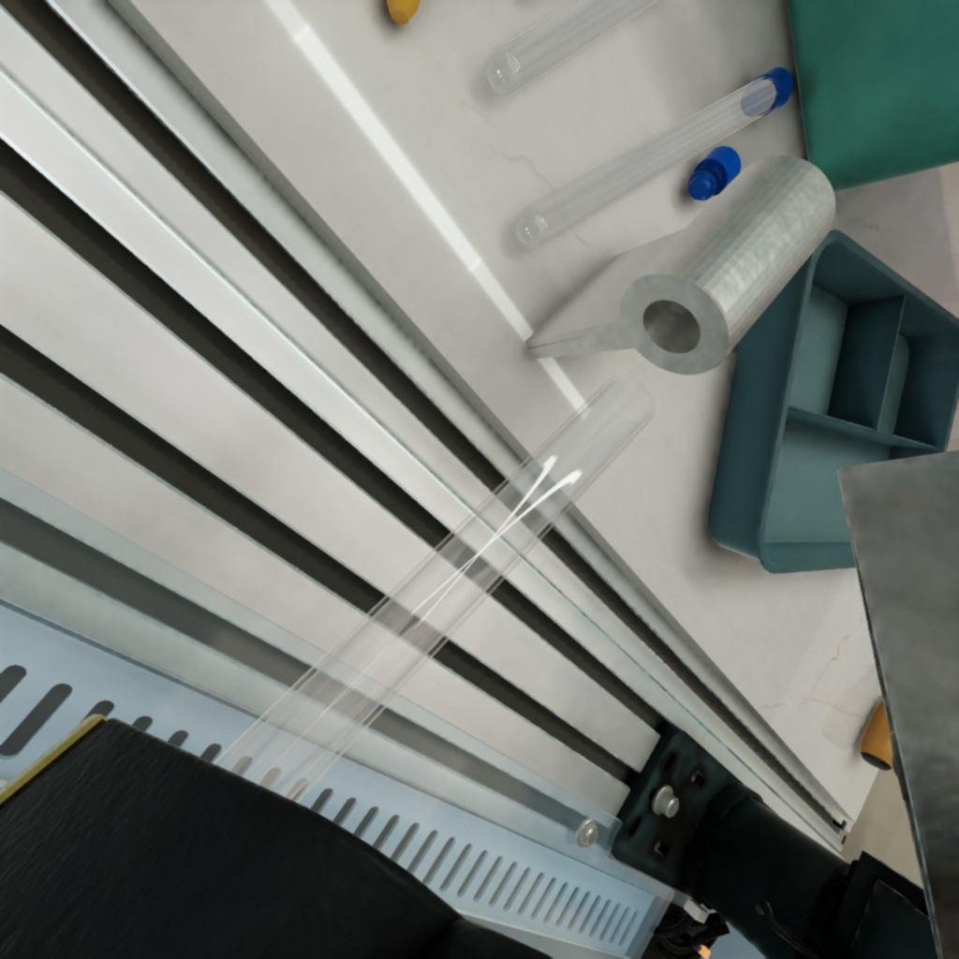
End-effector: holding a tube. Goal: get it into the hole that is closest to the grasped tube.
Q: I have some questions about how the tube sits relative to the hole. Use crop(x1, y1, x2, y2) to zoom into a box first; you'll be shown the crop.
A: crop(420, 240, 780, 600)
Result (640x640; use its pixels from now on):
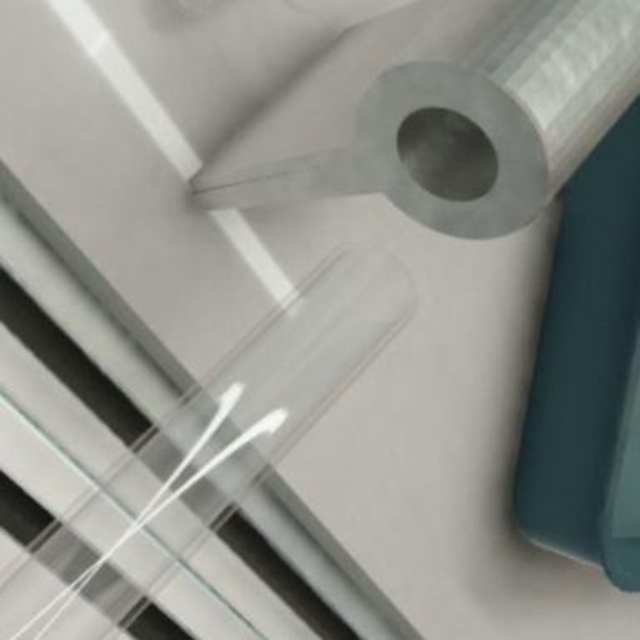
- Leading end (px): (371, 285)
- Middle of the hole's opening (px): (445, 156)
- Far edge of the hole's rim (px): (419, 185)
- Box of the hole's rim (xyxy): [396, 107, 498, 201]
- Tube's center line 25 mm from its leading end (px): (258, 401)
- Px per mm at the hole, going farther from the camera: 5.3
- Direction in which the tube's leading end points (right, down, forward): [0.67, -0.62, 0.41]
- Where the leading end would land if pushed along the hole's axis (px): (476, 167)
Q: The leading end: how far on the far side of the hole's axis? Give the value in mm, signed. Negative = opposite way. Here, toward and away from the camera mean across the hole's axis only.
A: -2.1
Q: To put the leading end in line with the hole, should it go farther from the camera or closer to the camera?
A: Farther
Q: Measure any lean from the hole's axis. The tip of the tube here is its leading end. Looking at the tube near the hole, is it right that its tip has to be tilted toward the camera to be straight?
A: Yes
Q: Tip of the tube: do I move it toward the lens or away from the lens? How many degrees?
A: Toward the lens, 7°
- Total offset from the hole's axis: 4.7 mm
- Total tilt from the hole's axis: 7°
